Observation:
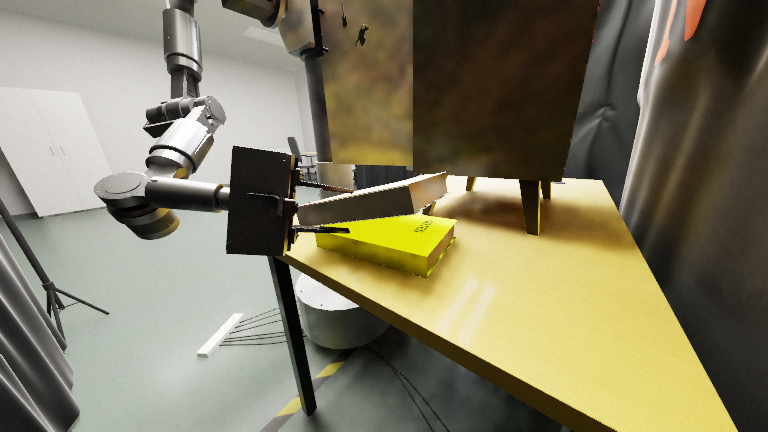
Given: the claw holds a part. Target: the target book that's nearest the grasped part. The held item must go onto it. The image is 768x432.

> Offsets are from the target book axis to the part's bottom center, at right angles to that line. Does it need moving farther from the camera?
Yes.
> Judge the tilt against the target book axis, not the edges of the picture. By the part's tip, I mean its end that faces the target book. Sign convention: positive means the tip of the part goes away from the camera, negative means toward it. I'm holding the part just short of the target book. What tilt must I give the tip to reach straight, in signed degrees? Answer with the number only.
9
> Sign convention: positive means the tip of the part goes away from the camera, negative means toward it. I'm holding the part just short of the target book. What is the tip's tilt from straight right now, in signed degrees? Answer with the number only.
-9
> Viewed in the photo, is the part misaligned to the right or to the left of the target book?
Left
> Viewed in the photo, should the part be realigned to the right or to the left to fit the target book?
Right
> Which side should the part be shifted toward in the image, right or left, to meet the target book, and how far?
Right, 20.3 mm
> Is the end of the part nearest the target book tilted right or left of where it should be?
right
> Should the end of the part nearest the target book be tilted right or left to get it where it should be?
left
